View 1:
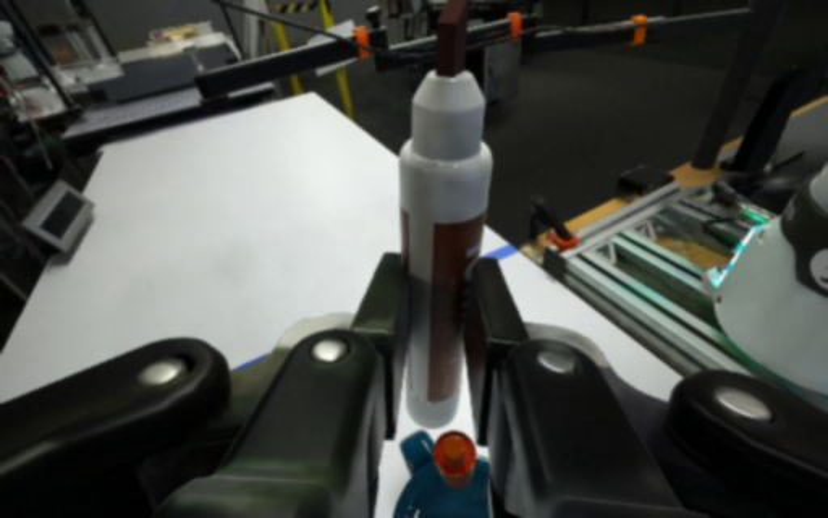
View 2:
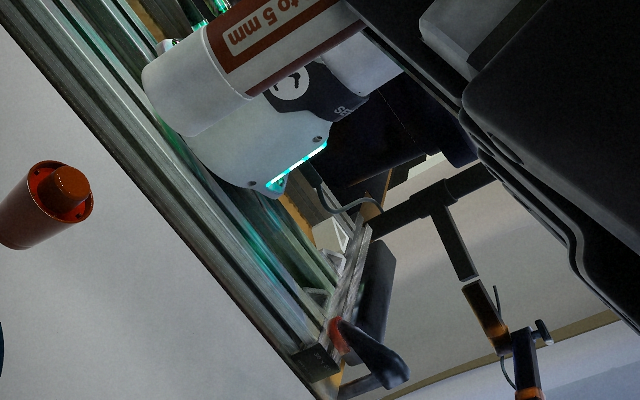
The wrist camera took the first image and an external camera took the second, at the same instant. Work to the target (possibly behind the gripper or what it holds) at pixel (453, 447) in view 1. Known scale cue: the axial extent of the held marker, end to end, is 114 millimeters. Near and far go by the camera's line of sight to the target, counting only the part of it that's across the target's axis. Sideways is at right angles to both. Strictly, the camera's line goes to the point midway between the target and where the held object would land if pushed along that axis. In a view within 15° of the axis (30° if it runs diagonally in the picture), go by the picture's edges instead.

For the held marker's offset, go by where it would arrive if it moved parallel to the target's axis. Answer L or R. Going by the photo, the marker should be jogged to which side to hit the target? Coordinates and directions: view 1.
R
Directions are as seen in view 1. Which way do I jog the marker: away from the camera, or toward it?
away
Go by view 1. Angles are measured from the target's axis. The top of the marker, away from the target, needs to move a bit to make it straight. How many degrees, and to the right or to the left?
7° to the left
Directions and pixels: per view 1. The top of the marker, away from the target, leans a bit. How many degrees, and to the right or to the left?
7° to the right
